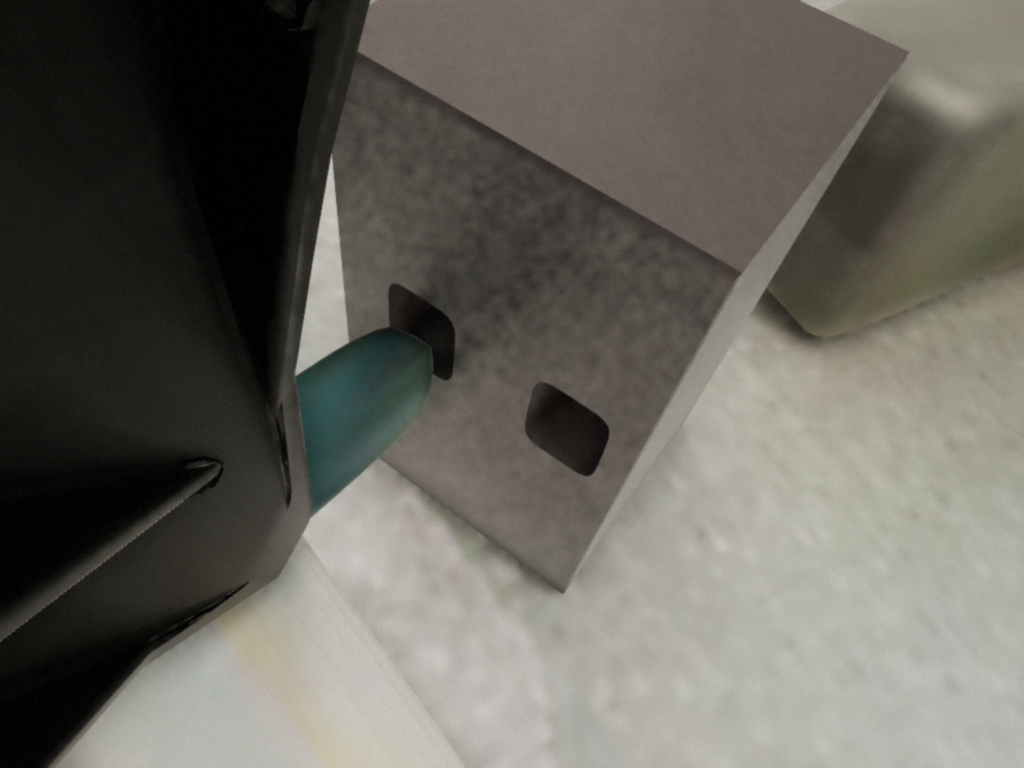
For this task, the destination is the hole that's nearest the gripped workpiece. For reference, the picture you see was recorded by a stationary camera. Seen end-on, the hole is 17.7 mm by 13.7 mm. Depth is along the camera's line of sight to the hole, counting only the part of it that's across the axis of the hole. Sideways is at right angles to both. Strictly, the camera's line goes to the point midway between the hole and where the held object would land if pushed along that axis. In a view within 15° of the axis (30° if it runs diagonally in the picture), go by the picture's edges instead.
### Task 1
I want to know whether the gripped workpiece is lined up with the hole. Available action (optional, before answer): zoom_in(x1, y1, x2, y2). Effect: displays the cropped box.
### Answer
zoom_in(230, 210, 520, 500)
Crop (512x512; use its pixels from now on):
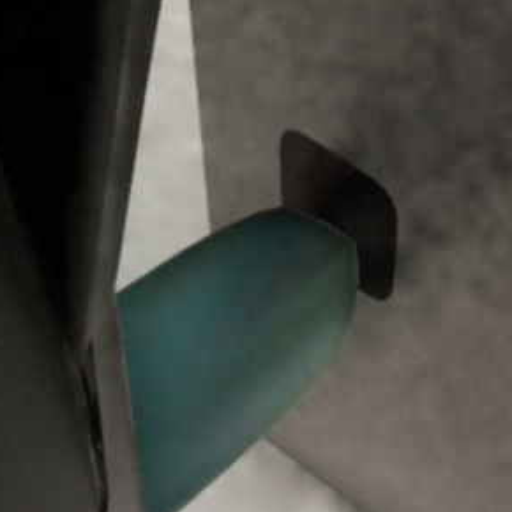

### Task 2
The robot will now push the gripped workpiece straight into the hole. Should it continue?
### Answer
Not yet. Tilt the gripped workpiece's tail end 5° down in the image and 9° away from the camera, pivoting on its leading end. Roll it 7° clockwise, as seen from its tail end. Move the gripped workpiece 2.4 mm up in the image and 5.4 mm toward the camera. Then push it straight in.

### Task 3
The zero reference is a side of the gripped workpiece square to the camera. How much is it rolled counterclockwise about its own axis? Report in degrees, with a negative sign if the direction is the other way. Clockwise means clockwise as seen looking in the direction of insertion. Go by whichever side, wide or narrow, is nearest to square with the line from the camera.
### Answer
34
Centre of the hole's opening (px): (337, 218)
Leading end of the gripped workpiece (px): (331, 260)
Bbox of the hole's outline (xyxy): [279, 116, 402, 311]
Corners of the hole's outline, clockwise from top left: (279, 116), (402, 198), (390, 311), (281, 236)
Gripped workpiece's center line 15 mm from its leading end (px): (222, 345)
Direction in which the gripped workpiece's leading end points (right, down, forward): [0.56, -0.52, 0.64]
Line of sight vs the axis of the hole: 61°
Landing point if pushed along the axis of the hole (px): (335, 256)
